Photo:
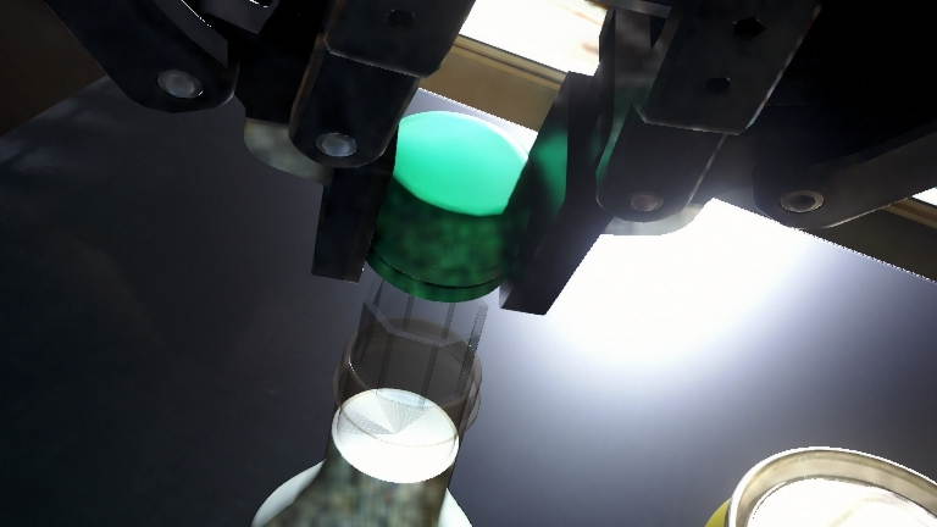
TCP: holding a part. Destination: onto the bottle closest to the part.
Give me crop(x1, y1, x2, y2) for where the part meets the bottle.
crop(250, 100, 610, 460)
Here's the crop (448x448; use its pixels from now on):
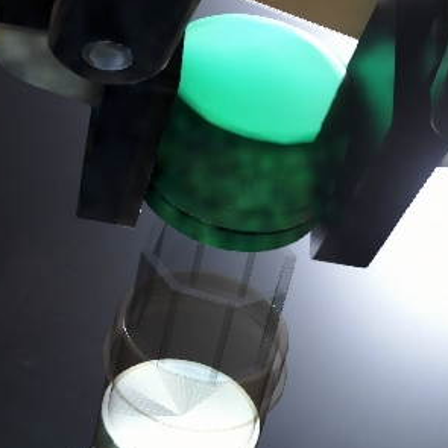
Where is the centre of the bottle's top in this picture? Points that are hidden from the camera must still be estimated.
(221, 253)
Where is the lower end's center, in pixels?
(230, 180)
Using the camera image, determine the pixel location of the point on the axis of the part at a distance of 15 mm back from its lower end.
(256, 92)
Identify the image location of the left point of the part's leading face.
(135, 154)
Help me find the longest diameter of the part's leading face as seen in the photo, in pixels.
196 px
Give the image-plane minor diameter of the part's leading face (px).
133 px
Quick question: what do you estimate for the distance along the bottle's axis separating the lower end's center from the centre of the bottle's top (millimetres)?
10.1 mm
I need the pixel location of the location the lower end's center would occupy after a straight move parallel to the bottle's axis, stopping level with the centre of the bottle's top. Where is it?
(216, 241)
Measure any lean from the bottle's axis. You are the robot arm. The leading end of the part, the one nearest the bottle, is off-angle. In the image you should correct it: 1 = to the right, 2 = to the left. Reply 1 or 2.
1
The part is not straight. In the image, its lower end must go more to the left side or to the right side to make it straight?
right
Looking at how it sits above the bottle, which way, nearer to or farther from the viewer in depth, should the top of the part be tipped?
Away from the viewer
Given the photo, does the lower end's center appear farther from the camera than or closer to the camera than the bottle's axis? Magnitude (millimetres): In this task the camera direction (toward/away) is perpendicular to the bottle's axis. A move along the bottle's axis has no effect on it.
Farther, 2.3 mm
